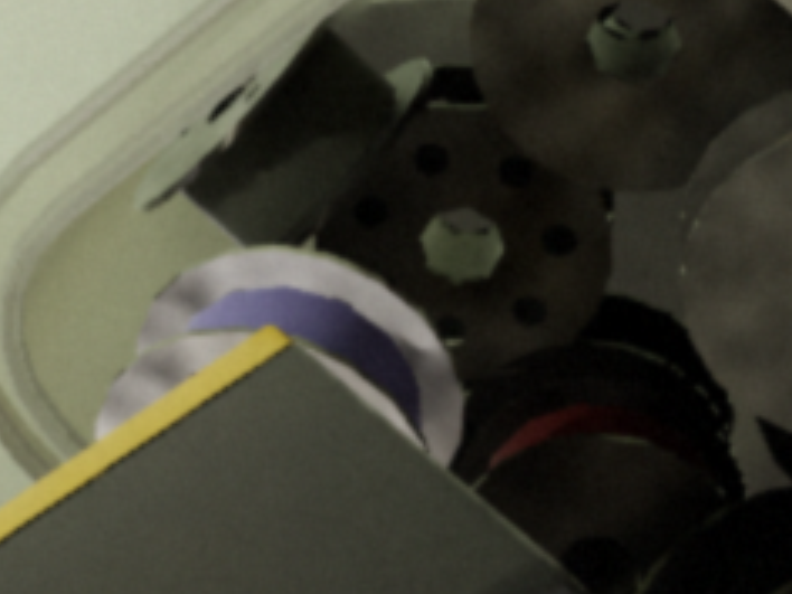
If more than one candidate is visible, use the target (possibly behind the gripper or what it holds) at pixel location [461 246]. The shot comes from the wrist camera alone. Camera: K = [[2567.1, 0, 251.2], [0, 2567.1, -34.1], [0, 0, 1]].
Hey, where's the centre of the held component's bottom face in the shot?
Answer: (299, 384)

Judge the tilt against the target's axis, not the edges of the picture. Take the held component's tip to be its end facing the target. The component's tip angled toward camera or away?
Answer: toward

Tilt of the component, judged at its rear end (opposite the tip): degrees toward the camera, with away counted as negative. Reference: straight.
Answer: -12°

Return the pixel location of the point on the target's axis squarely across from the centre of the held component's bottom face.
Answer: (436, 400)

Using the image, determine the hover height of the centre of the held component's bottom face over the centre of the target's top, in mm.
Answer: 22.6 mm

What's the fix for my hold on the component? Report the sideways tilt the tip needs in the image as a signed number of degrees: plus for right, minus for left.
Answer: -5°

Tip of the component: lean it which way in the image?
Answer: Left

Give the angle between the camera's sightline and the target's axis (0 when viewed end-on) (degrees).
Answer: 25°

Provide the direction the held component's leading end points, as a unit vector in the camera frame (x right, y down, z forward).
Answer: [0.26, -0.48, 0.84]

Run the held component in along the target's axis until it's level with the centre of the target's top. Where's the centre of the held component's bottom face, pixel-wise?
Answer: (340, 233)

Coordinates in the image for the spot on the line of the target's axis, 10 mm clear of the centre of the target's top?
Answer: (451, 309)

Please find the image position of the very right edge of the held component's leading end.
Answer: (463, 432)
